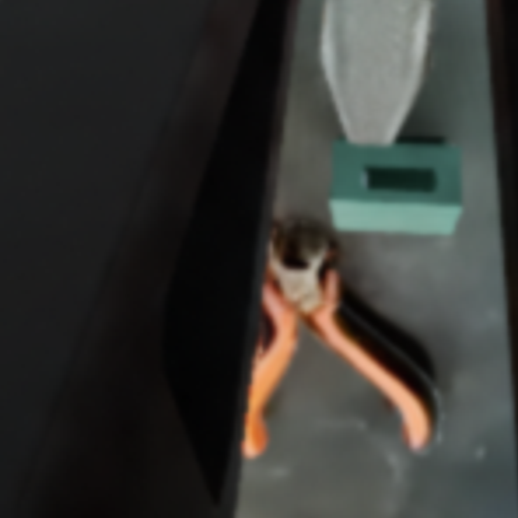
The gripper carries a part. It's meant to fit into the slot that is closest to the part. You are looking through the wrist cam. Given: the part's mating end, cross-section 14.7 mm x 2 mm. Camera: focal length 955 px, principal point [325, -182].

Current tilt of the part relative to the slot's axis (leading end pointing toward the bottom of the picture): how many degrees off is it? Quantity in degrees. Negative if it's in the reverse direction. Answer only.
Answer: +1
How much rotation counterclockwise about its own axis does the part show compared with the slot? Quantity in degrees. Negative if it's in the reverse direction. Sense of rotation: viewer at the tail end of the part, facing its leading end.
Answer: 0
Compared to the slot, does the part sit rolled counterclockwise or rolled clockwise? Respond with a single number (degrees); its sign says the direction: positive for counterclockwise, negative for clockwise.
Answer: 0
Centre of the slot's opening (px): [399, 179]
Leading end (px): [369, 141]
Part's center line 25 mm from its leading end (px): [373, 104]
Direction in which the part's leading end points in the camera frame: [0.01, 0.55, 0.83]
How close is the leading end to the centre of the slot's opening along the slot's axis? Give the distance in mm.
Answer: Unclear when looking along the axis: roughly 26 to 52 mm. A side view would settle it.
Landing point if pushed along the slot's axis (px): [370, 182]
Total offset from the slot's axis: 7 mm
